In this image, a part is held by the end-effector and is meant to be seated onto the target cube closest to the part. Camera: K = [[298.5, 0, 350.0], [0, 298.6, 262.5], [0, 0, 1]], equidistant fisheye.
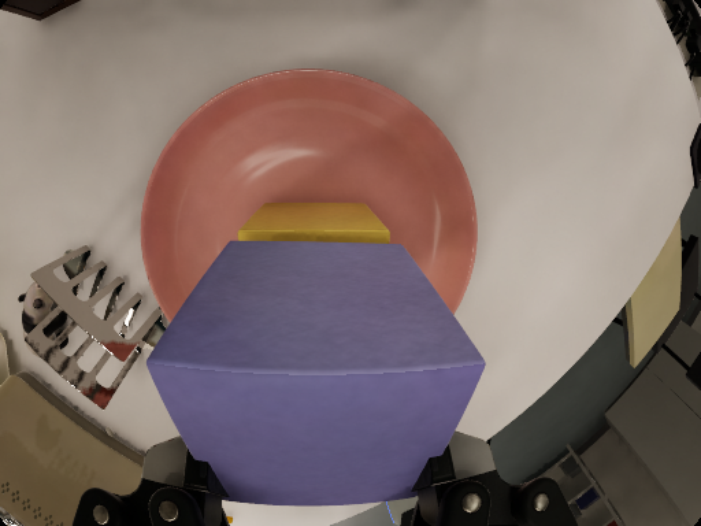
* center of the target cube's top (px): (314, 301)
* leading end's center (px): (314, 315)
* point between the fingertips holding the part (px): (314, 364)
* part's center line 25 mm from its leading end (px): (315, 361)
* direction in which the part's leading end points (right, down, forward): [-0.10, -0.40, 0.91]
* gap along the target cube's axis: 12.8 mm
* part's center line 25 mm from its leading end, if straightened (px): (315, 358)
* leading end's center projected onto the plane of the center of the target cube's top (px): (314, 299)
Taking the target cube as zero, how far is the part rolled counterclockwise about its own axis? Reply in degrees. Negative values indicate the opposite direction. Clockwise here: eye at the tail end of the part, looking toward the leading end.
-1.3
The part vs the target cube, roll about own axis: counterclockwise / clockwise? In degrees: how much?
1.3° clockwise
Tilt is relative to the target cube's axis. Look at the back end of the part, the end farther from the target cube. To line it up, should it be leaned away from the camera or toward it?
Toward it
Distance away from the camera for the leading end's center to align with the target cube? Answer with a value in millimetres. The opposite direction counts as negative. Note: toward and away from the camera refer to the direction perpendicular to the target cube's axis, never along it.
0.8
